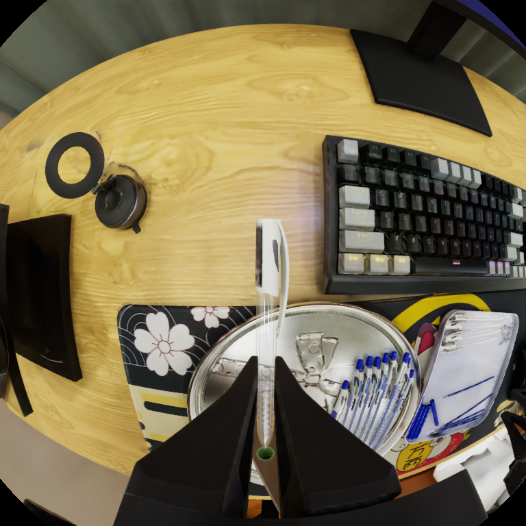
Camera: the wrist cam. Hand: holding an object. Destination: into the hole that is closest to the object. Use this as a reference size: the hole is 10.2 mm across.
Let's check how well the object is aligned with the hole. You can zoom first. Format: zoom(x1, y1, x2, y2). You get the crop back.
zoom(210, 380, 310, 480)
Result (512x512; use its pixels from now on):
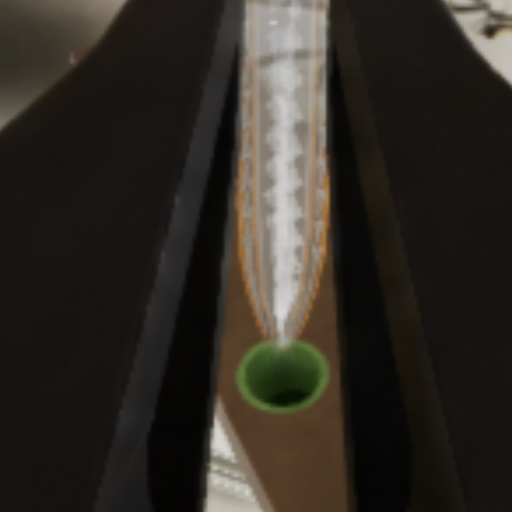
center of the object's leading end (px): (280, 339)
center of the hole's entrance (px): (282, 374)
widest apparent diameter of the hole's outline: 77 px
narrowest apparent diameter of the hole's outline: 63 px
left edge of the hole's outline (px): (244, 381)
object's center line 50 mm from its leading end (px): (285, 46)
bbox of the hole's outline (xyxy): [244, 343, 321, 406]
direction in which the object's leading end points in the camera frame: [0.00, 0.98, 0.18]
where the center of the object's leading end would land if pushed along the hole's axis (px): (294, 404)
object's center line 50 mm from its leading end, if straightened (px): (235, 104)

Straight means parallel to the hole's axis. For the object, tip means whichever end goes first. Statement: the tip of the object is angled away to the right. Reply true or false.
false

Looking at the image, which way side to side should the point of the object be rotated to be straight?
Right

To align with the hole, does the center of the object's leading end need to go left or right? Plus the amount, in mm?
left, 1 mm

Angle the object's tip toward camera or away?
away

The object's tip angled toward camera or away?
toward

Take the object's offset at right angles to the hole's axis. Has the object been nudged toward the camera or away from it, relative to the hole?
Toward it

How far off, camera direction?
5 mm too close to the camera.
